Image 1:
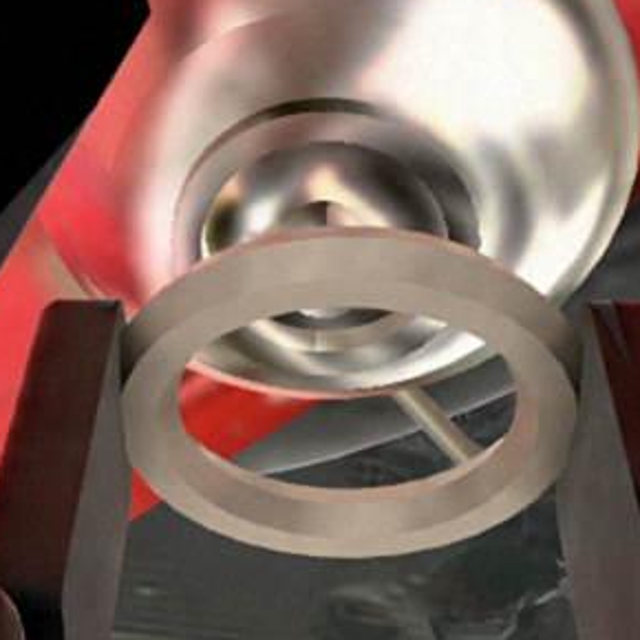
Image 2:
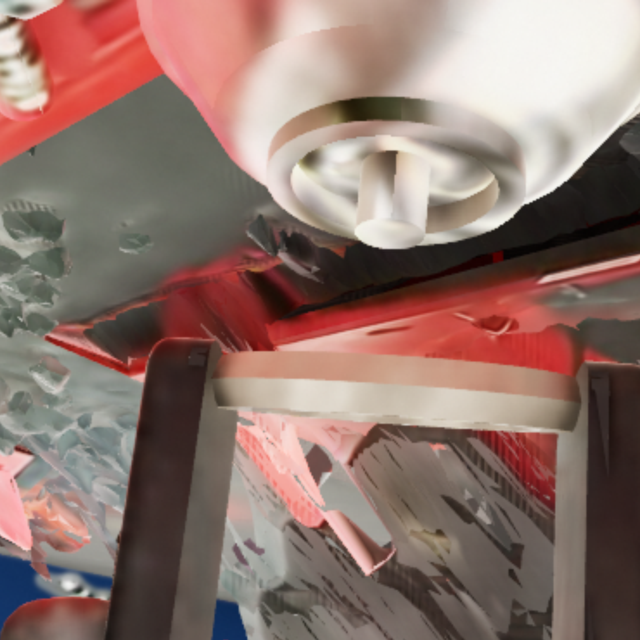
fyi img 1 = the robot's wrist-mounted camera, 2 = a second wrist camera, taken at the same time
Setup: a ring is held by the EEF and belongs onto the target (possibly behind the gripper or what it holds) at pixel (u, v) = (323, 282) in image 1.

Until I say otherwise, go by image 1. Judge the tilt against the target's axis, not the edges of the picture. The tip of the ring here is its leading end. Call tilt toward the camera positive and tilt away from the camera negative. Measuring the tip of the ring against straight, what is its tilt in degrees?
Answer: +15°

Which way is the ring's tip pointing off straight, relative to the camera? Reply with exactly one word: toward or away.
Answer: toward

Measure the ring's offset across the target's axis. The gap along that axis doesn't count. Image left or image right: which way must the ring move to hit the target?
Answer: Image left
